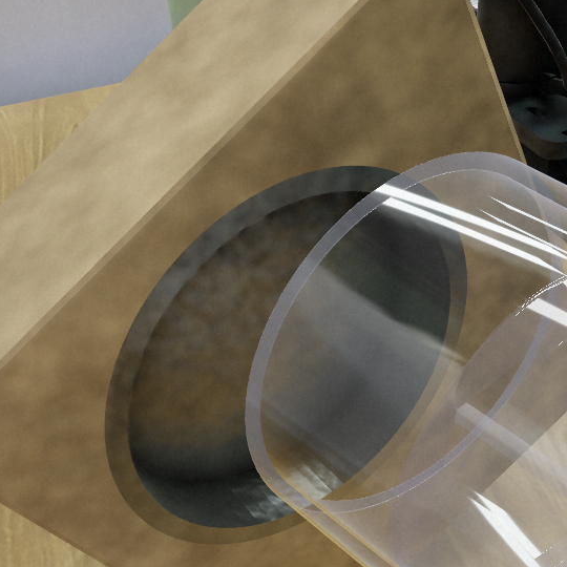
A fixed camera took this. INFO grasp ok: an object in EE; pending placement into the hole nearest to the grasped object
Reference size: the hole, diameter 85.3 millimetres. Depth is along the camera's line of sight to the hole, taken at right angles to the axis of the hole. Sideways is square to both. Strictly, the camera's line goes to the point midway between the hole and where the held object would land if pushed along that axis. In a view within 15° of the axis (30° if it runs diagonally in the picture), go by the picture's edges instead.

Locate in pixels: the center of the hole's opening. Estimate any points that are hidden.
[301, 376]

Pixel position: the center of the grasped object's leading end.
[414, 351]

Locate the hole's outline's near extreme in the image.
[177, 291]

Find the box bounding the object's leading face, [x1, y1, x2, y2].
[245, 151, 562, 512]

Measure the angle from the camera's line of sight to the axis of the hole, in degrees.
49°

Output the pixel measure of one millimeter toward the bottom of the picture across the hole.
4.5

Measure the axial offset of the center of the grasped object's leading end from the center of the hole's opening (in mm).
15.4 mm

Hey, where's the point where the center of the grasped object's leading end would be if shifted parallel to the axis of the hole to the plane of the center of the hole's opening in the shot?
[367, 318]

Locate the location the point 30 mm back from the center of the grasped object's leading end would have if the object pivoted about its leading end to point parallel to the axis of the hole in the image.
[526, 428]

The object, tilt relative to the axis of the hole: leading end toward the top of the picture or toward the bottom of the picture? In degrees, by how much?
Down, 1°

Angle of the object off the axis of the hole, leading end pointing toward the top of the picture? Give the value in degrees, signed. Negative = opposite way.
-1

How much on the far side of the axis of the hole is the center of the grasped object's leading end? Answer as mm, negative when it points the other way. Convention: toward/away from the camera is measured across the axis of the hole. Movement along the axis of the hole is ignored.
+5.2

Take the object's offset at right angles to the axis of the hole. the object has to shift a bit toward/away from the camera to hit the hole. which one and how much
toward, 5.2 mm
